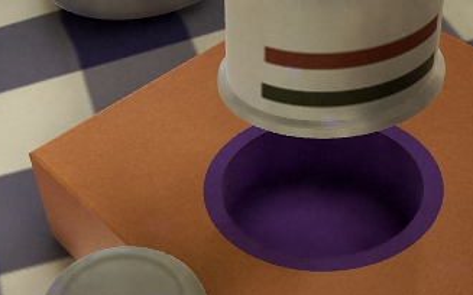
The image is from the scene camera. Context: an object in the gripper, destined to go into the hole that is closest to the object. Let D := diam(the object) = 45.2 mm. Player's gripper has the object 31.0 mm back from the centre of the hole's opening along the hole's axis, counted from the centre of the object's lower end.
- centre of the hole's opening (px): (319, 184)
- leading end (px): (326, 80)
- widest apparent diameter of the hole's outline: 203 px
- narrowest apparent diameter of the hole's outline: 136 px
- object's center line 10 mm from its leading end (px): (328, 36)
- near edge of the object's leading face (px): (322, 143)
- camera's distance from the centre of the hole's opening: 21.3 cm
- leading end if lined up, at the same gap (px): (325, 78)

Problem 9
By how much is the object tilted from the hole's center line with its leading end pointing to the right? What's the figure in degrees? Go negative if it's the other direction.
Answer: +0.6

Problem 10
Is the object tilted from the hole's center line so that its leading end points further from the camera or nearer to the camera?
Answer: nearer

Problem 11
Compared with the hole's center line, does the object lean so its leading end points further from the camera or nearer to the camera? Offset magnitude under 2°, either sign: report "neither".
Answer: nearer
